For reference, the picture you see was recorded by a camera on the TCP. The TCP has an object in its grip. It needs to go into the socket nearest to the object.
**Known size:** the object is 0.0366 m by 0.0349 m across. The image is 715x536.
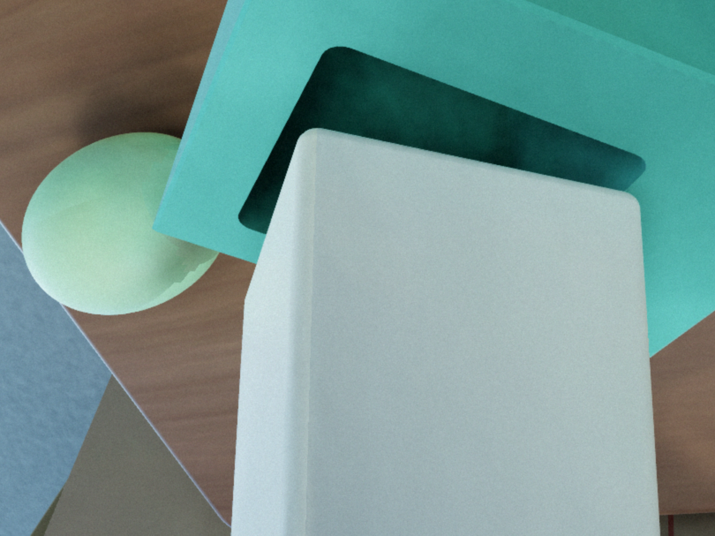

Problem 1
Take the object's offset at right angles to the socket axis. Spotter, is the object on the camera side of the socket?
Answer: No
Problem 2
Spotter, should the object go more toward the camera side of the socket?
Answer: Yes
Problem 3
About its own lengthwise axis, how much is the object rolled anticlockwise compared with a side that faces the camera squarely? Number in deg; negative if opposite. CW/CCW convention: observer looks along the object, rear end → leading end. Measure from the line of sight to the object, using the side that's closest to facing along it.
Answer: -17
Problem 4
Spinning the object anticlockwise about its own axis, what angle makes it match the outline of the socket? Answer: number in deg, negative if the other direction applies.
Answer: -7
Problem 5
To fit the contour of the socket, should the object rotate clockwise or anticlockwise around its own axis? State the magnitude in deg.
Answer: Clockwise, 7°
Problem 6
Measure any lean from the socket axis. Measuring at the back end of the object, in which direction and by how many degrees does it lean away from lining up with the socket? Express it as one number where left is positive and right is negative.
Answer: -5°
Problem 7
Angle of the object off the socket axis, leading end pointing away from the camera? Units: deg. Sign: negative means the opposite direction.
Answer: 0
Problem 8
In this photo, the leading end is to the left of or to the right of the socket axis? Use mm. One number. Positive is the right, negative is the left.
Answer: 0.6
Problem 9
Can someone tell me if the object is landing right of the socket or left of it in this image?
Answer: It's landing right of it.
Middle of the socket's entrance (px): [427, 195]
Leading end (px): [426, 248]
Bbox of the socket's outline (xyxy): [233, 40, 655, 311]
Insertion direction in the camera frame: [0.13, -0.73, 0.67]
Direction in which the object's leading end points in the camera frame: [0.05, -0.73, 0.68]
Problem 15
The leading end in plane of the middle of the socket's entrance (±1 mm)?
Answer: No
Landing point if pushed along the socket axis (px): [431, 206]
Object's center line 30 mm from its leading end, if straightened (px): [400, 512]
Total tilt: 5°
